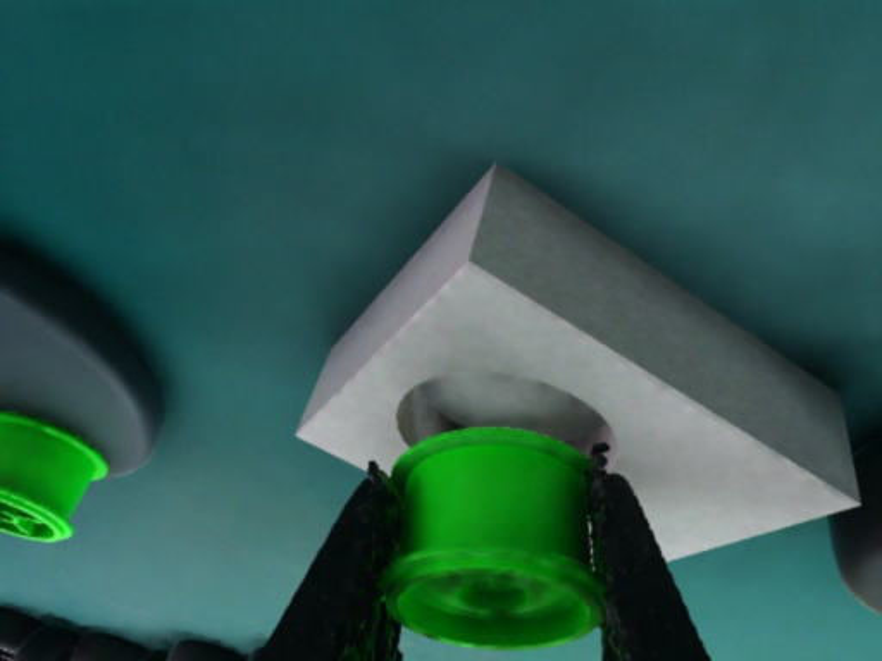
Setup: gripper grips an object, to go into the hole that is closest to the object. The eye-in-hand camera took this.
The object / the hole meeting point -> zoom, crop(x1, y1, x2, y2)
crop(320, 290, 690, 660)
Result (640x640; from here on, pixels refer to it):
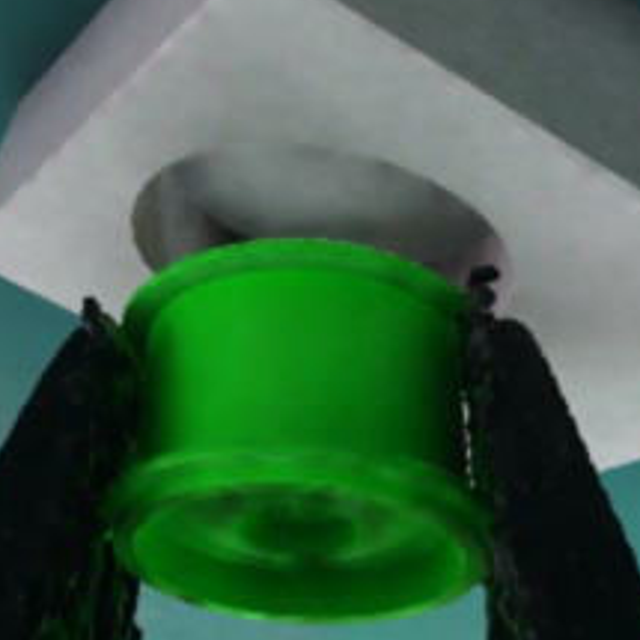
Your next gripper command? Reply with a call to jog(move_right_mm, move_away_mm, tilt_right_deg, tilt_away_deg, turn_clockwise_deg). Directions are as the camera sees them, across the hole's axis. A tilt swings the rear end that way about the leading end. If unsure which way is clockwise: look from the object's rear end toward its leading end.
jog(0.1, 0.2, -8, 2, 0)
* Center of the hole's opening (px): (316, 262)
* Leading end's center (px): (302, 329)
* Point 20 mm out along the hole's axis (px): (280, 452)
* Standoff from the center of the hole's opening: 7.8 mm
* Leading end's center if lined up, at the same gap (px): (303, 331)
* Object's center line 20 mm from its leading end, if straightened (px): (262, 538)
